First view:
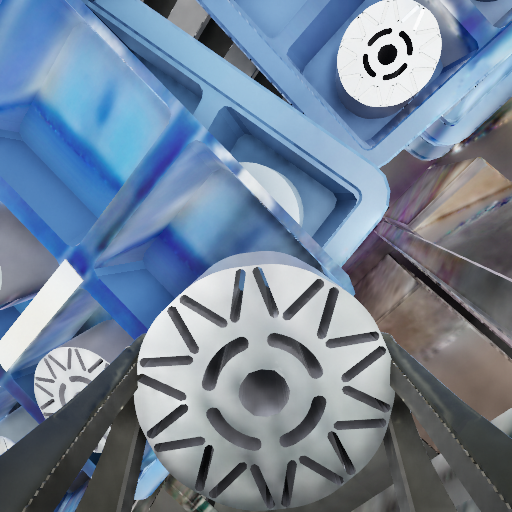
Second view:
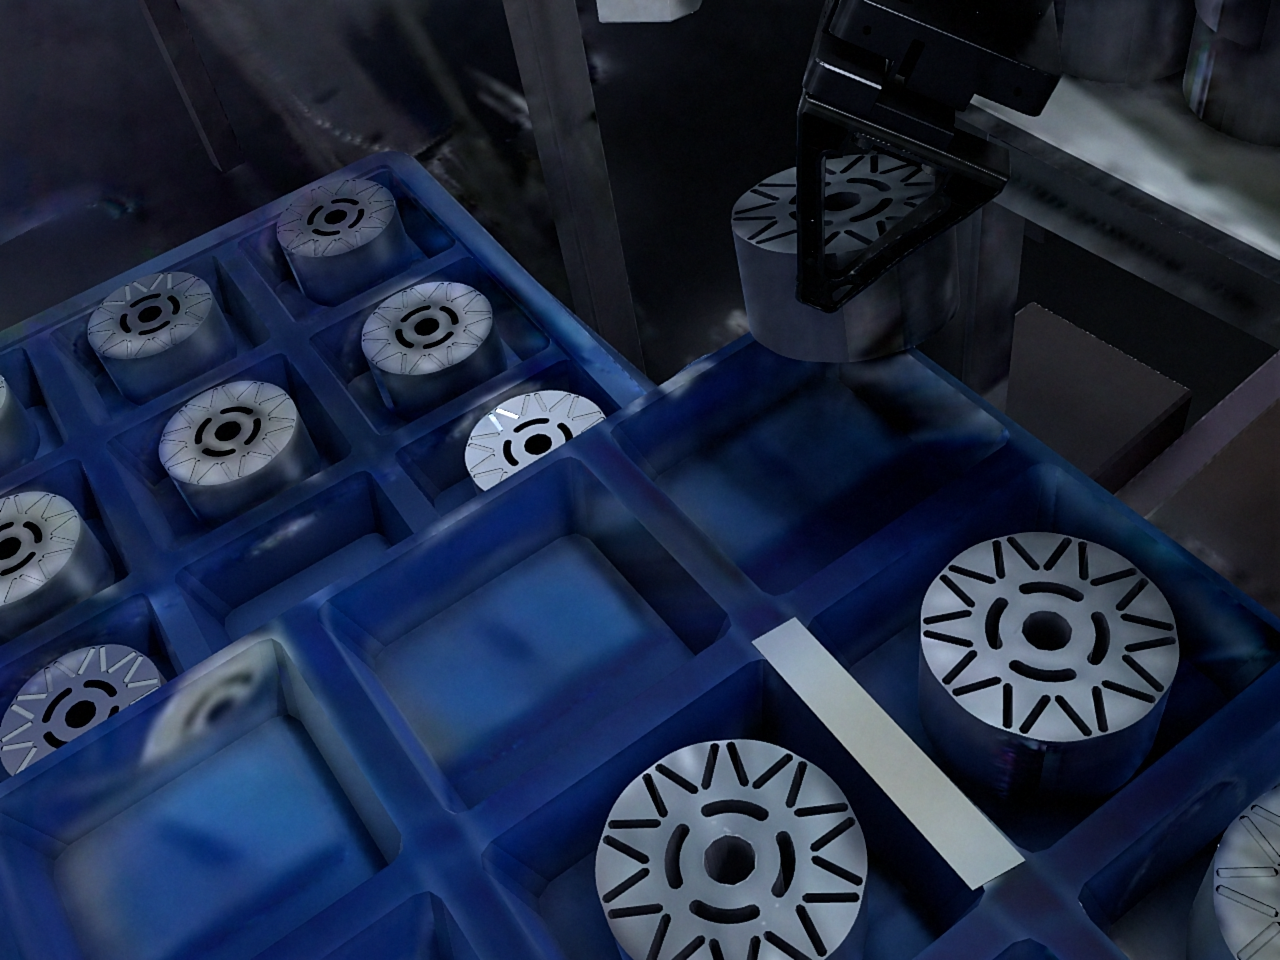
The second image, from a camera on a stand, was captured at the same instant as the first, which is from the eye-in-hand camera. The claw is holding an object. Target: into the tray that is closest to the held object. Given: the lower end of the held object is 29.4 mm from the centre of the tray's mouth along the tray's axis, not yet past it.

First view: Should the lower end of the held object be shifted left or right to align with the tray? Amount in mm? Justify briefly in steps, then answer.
Leading end at (261, 338), tray at (207, 280)
Gap along the axis ≈ 29.4 mm
Pushed straight in, it lands at (273, 311)
Its miss has a component of 65.3 px right
Scale that way ≈ 1.84 px/mm
Offset = 65.3 / 1.84 = 35.5 mm
Final answer: 35.5 mm left

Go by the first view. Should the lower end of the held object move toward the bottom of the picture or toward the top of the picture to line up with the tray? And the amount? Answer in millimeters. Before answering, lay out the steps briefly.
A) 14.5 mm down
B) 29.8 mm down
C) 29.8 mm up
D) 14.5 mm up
Leading end at (261, 338), tray at (207, 280)
Gap along the axis ≈ 29.4 mm
Pushed straight in, it lands at (273, 311)
Its miss has a component of 26.3 px toward the bottom of the picture
Scale that way ≈ 1.81 px/mm
Offset = 26.3 / 1.81 = 14.5 mm
Final answer: D

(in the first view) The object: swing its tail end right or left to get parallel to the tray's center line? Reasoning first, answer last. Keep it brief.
Leading end at (261, 338)
30 mm back along its center line: (263, 374)
If it were straight, that would be at (243, 381)
The difference has a component of 19.8 px right
At about 3.03 px/mm, that's 19.8 / 3.03 = 6.5 mm
Its tail end leans asin(6.5 / 30) = 13° that way, so its leading end points left
Final answer: Left

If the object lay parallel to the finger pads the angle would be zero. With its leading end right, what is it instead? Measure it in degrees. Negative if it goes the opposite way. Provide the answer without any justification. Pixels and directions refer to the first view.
-1

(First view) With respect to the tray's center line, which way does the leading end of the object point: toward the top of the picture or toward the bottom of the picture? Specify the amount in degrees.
6° down

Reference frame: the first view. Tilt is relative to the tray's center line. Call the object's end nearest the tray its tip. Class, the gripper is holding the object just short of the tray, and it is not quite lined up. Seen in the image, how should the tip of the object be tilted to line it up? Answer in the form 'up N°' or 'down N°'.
up 6°
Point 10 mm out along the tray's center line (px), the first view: (200, 286)
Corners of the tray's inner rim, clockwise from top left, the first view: (196, 133), (352, 294), (217, 402), (89, 268)
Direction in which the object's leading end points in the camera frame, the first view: [0.00, -0.11, 0.99]
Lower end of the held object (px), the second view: (852, 306)
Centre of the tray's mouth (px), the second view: (804, 434)
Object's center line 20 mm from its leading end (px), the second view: (846, 255)
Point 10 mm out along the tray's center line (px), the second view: (803, 415)
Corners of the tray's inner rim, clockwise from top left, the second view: (602, 432), (829, 294), (1018, 436), (773, 603)
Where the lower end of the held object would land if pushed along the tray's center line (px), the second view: (853, 364)
